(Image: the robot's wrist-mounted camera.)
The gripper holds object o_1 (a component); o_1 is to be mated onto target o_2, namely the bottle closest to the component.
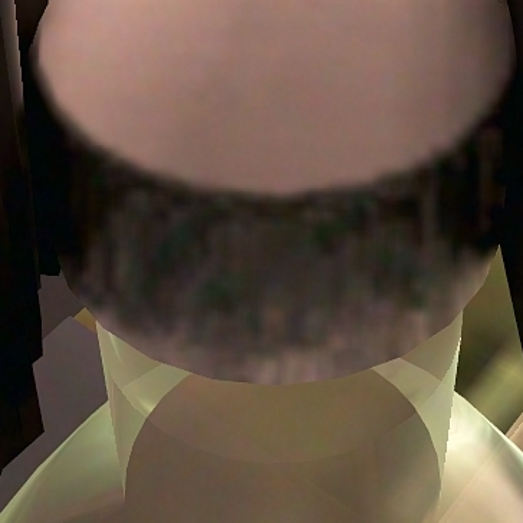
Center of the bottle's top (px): (280, 299)
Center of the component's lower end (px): (277, 210)
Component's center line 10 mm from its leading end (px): (276, 78)
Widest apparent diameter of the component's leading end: 449 px
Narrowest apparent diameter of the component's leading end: 333 px
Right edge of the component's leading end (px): (499, 207)
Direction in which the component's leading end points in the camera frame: [-0.02, 0.76, 0.65]
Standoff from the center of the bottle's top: 8.4 mm
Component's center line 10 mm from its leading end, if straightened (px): (275, 83)
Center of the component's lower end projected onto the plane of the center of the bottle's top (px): (279, 302)
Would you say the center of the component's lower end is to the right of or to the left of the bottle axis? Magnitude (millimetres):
0.1 mm left
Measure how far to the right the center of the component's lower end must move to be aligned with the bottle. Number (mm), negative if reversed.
0.1
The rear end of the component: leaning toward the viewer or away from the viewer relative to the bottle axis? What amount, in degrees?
2° away
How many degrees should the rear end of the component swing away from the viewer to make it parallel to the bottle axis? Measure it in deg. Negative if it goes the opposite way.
-2
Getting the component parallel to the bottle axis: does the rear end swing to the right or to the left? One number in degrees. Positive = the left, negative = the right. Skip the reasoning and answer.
0
